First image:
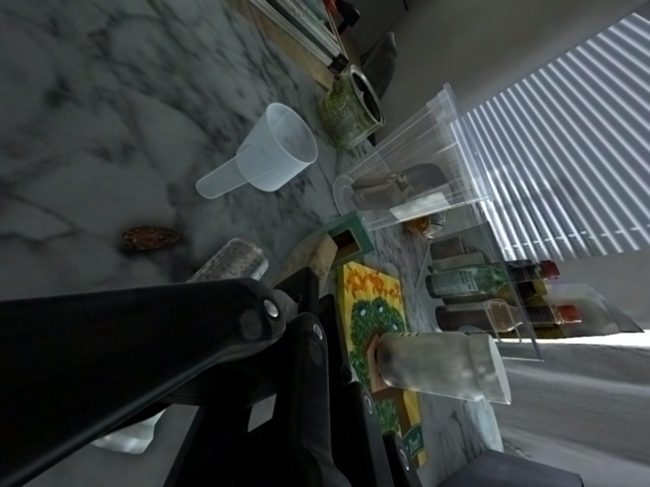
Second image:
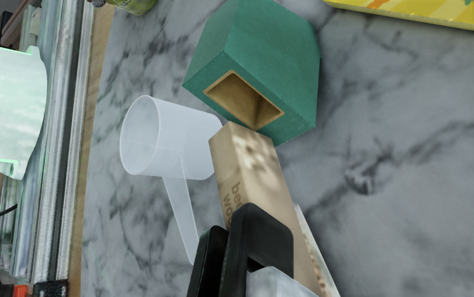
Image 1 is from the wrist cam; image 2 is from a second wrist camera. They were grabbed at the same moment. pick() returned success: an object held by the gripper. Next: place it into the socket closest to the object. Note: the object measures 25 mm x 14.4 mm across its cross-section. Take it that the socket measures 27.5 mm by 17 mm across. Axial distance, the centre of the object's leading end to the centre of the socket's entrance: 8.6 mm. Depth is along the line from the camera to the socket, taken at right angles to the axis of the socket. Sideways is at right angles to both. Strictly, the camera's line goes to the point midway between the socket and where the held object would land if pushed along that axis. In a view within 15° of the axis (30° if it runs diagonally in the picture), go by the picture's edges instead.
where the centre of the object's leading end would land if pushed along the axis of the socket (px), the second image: (243, 124)
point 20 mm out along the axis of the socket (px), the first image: (334, 257)
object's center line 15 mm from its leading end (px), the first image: (310, 259)
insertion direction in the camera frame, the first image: [0.14, -0.26, 0.95]
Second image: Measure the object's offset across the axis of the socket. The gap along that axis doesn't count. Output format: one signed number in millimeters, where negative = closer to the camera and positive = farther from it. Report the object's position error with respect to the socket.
13.0
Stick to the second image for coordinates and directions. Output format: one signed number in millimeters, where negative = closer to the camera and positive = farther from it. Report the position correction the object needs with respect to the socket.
-13.0
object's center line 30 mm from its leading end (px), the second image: (256, 199)
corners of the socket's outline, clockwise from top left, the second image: (205, 92), (232, 72), (281, 112), (253, 129)
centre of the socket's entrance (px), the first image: (337, 248)
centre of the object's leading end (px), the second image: (240, 138)
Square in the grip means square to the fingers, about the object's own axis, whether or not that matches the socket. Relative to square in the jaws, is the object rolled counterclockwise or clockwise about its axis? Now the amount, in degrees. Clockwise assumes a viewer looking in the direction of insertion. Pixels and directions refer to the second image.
counterclockwise, 0.5 degrees
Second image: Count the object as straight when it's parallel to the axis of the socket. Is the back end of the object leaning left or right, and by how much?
Right, 21.5°
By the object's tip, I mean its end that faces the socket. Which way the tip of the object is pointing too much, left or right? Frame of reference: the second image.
It points too much to the left.
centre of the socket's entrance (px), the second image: (243, 102)
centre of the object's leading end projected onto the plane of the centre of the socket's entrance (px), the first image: (319, 241)
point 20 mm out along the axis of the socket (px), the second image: (235, 139)
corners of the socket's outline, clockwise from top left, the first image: (314, 246), (348, 228), (360, 249), (326, 266)
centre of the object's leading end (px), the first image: (317, 245)
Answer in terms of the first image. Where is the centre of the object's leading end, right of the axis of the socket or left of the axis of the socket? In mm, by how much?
left, 13.1 mm
